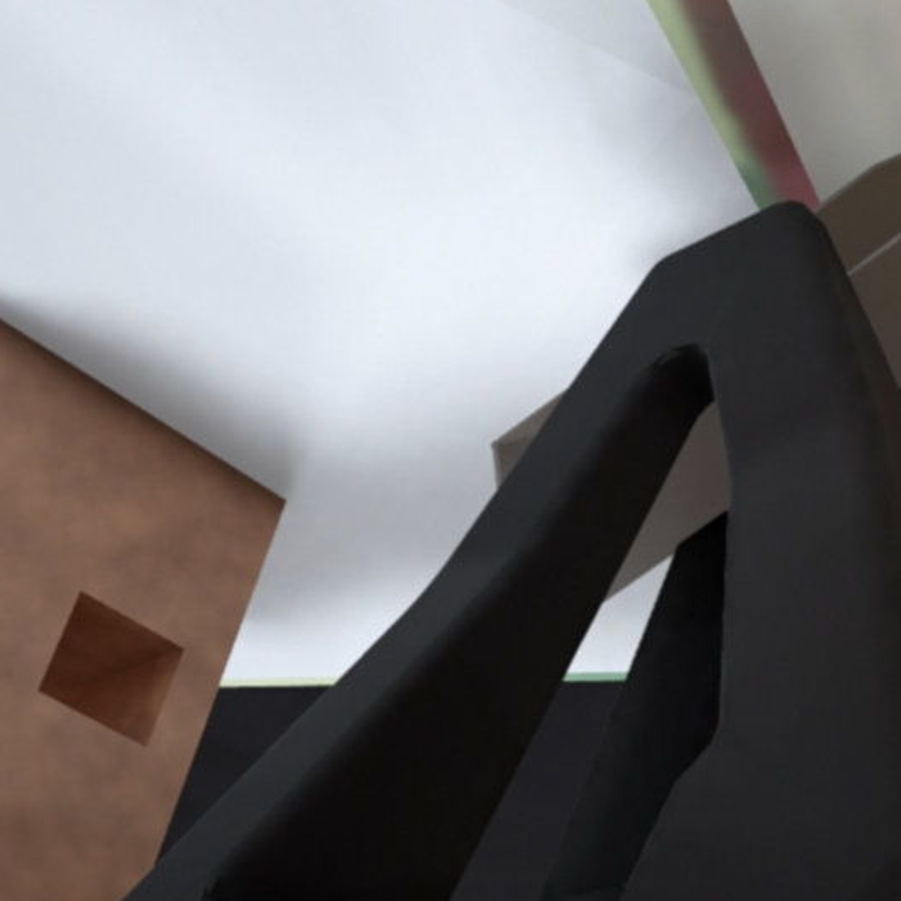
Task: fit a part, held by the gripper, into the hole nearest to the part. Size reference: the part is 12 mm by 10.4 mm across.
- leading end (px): (544, 524)
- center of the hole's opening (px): (113, 669)
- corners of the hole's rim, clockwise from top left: (80, 590), (184, 648), (146, 747), (37, 690)
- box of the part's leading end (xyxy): [490, 443, 599, 606]
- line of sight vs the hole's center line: 32°
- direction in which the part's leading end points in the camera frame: [-0.76, 0.56, 0.32]
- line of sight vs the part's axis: 66°
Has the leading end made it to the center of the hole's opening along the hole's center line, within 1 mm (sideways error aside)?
no
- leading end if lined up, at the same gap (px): (514, 515)
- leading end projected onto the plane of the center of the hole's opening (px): (141, 674)
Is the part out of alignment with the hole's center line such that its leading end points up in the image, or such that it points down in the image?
down
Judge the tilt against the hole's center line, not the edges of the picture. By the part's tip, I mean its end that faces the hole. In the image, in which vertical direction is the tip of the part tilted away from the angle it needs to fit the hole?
Down
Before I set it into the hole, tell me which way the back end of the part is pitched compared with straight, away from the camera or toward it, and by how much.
Away from the camera by 19°
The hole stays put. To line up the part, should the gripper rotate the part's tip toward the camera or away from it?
Rotate the tip 19° away from the camera.
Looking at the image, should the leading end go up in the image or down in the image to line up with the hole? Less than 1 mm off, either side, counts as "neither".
up
